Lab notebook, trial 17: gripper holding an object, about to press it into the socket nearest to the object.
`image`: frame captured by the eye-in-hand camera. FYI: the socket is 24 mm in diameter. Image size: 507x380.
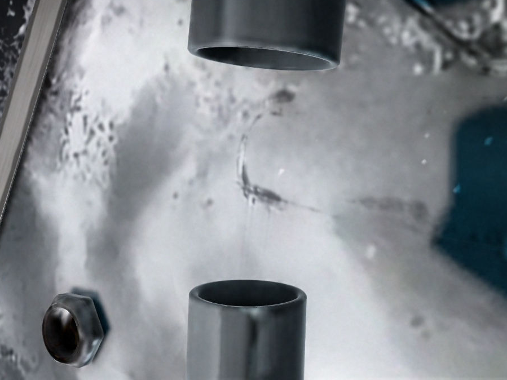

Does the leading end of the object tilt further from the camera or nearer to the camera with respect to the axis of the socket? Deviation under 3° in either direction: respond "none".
Further
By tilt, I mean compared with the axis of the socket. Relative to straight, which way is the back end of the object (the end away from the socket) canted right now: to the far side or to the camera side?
Camera side
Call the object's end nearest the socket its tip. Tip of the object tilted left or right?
Left
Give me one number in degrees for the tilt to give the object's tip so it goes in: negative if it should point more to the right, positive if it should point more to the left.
-4°
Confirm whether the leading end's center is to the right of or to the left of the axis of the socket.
Right
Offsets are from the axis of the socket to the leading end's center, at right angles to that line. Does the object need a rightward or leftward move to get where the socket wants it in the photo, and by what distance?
Leftward, 1.2 mm
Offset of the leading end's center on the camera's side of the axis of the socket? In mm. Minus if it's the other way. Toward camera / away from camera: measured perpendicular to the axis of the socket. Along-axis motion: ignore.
+13.2
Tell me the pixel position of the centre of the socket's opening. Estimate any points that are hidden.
(263, 59)
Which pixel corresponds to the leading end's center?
(248, 290)
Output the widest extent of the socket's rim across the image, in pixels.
133 px
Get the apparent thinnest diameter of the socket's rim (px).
19 px
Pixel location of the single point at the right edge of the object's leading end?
(306, 291)
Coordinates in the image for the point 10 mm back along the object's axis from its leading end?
(246, 352)
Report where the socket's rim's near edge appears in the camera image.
(264, 48)
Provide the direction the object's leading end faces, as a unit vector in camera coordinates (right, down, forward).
[0.03, -1.00, 0.02]
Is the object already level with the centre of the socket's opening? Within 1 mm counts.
No
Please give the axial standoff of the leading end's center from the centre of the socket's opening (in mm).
39.0 mm
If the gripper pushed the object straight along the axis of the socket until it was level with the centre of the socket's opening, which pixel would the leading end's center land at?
(271, 48)
